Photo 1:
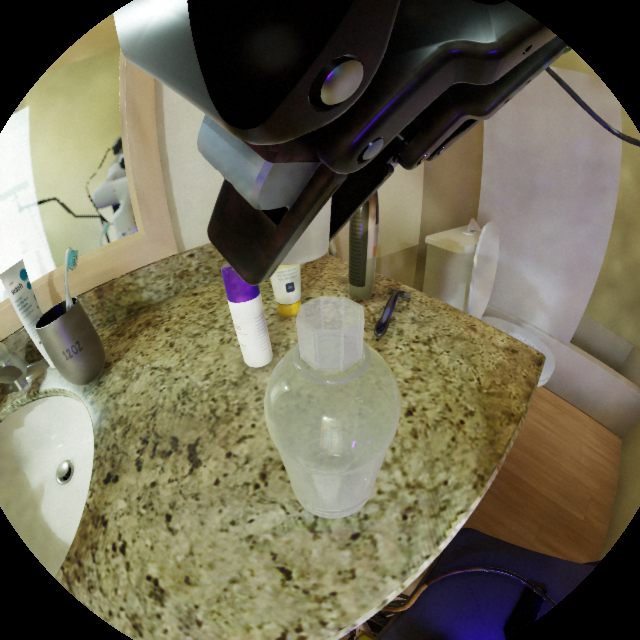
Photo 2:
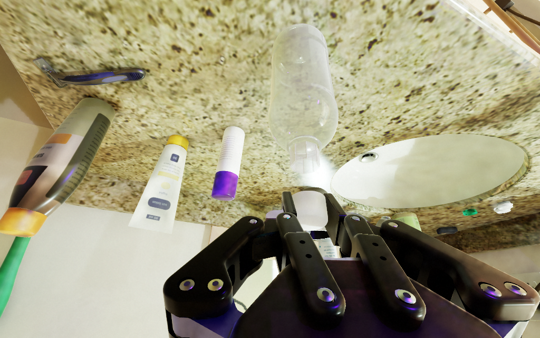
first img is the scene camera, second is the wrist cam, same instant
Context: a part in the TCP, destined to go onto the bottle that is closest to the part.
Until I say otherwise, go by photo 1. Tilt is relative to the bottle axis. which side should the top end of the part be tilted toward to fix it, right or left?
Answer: left
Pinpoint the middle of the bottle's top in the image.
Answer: [330, 312]
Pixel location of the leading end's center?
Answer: [281, 245]
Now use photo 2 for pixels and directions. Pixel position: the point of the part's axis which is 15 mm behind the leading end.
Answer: [308, 218]
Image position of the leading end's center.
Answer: [306, 200]
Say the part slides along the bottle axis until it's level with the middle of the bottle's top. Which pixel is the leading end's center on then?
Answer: [305, 176]
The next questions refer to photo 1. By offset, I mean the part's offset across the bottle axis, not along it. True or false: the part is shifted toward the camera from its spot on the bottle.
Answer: False
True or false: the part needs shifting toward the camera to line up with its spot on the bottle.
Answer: True
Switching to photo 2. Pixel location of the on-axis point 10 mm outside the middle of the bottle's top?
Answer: [305, 178]
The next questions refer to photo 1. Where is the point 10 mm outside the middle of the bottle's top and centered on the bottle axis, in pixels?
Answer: [329, 284]
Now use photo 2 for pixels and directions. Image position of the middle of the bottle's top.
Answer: [305, 166]
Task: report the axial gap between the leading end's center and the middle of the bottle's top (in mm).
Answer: 21.2 mm
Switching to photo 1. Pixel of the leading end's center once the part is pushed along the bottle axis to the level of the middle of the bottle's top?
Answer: [289, 306]
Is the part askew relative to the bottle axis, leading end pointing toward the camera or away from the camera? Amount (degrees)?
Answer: away, 4°
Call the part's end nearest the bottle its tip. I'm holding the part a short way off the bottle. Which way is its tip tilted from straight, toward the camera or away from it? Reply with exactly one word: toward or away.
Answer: away
